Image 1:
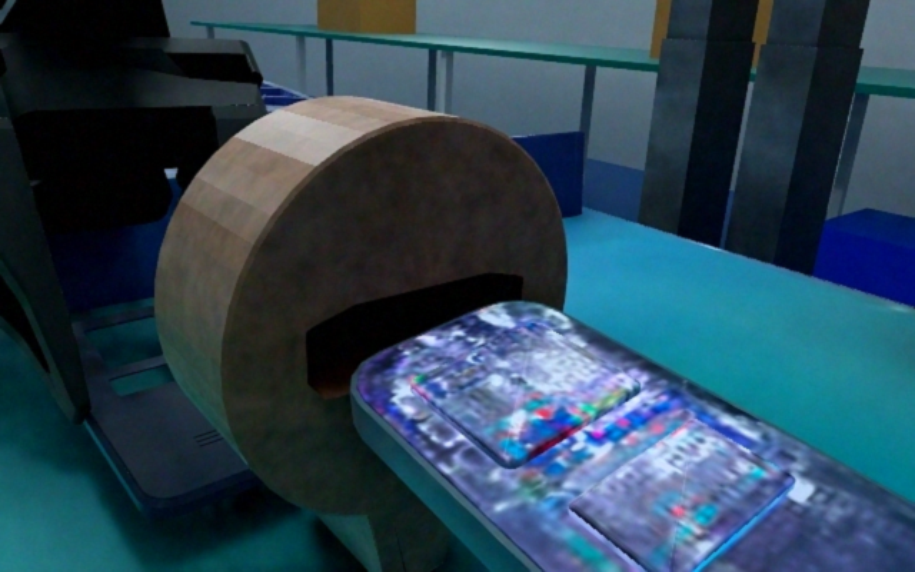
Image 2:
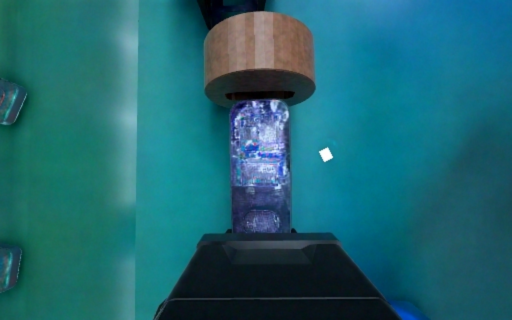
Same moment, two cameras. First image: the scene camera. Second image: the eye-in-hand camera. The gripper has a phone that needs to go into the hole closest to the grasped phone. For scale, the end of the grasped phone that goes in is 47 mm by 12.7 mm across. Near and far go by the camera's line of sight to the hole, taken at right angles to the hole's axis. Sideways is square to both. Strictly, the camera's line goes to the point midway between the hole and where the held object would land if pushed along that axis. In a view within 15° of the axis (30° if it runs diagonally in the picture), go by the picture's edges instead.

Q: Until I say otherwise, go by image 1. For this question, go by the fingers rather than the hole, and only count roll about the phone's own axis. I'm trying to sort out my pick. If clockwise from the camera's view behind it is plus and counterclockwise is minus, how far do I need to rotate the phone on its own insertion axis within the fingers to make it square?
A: 9°
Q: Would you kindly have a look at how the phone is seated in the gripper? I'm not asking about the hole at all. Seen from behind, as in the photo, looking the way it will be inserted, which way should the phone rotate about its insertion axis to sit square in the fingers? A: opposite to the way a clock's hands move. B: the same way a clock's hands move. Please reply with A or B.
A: B
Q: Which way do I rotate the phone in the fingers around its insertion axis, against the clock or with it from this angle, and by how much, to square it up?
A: With the clock, 9°
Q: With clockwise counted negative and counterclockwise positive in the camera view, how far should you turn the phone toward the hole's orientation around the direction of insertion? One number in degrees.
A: -8°
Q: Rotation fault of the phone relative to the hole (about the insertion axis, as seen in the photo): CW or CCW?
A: CCW
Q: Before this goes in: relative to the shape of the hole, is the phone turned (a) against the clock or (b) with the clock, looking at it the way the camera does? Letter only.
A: a
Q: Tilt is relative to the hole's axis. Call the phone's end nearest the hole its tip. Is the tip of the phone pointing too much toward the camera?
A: Yes
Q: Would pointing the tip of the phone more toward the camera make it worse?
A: Yes
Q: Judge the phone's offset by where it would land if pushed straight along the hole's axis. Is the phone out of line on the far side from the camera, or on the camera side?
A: On the far side from the camera, 1.2 mm.
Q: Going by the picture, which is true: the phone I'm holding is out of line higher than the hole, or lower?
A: lower
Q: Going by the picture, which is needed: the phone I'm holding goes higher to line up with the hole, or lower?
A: higher
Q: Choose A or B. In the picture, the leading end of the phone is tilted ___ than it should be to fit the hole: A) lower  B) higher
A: B
